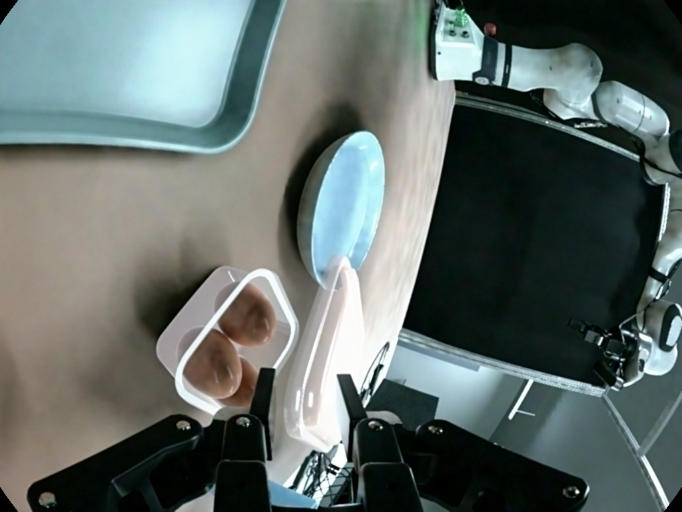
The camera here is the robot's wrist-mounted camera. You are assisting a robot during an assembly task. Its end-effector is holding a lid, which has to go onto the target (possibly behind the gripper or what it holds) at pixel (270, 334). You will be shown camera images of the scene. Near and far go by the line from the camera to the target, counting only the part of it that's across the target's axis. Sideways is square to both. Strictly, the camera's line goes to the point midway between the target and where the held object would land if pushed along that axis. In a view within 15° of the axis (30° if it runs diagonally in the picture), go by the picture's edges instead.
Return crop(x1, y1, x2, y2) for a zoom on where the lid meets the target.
crop(90, 172, 430, 512)
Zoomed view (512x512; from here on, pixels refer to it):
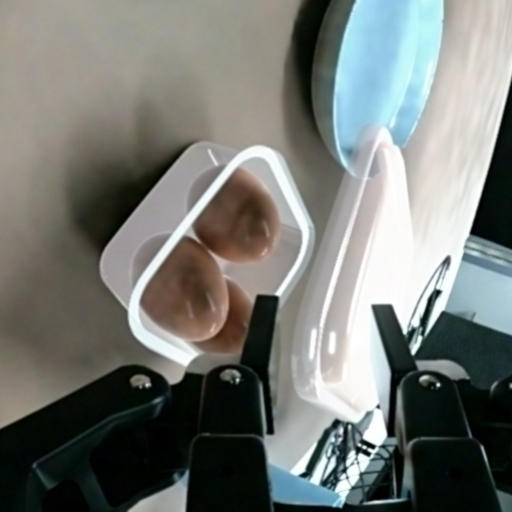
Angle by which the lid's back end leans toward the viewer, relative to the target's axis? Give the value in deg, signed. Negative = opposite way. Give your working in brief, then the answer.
If it were straight, the lid would be seen about 73° from end-on
It's seen about 76° from end-on
Its back end leans 76 - 73 = 3° away from the viewer, so its leading end points toward the viewer
=> -3
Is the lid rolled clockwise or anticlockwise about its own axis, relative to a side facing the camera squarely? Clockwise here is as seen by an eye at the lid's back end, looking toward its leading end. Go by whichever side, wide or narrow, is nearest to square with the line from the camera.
clockwise
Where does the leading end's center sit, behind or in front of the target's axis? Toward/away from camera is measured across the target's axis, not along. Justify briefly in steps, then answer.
Leading end at [359, 286], target at [271, 244]
Gap along the axis ≈ 43.9 mm
Pushed straight on, it lands at [269, 243]
Its miss has a component of 2.4 px toward the viewer
Scale that way ≈ 1.15 px/mm
Offset = 2.4 / 1.15 = 2.1 mm
=> in front
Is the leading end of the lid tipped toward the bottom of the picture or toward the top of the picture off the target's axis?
down
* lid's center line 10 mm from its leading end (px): [384, 290]
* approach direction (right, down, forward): [-0.89, -0.27, 0.38]
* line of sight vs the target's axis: 61 deg
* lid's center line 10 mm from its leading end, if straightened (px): [382, 296]
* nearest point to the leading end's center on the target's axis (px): [360, 287]
